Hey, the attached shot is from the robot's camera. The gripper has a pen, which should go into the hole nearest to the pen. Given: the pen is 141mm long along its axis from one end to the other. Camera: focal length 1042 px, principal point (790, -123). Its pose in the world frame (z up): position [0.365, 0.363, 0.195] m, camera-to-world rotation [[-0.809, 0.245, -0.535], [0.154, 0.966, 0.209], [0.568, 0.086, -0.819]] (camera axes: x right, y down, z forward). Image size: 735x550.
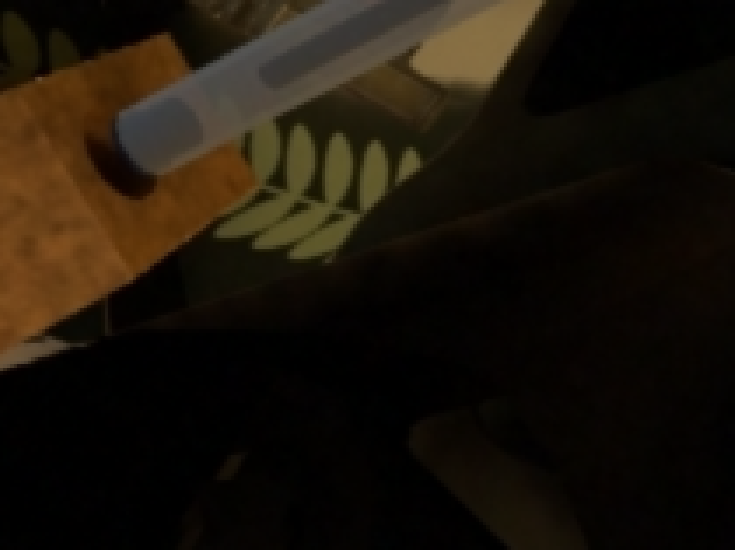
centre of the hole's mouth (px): (121, 152)
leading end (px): (133, 147)
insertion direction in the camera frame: [-0.87, 0.49, -0.01]
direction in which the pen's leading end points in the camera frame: [-0.86, 0.43, 0.27]
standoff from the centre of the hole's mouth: 3 mm
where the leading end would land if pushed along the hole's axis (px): (111, 159)
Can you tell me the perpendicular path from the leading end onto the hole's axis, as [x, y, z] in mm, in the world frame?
[-1.1, 0.2, -1.9]
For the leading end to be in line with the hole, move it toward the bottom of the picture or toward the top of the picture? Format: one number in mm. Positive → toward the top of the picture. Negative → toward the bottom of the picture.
0
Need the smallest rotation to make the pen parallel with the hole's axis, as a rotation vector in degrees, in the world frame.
[4, -15, -4]
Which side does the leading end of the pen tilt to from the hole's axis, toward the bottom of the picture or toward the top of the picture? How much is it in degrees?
up, 1°
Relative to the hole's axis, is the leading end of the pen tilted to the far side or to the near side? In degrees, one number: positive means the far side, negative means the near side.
16
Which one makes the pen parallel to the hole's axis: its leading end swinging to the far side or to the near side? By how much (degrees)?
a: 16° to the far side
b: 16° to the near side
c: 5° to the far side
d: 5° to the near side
b
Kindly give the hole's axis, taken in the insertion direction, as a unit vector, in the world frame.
[0.83, 0.33, -0.45]
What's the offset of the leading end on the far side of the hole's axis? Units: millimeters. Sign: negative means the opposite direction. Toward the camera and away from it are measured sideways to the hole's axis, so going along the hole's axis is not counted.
-2
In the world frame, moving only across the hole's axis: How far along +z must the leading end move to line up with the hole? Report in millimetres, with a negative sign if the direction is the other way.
-2
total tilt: 16°
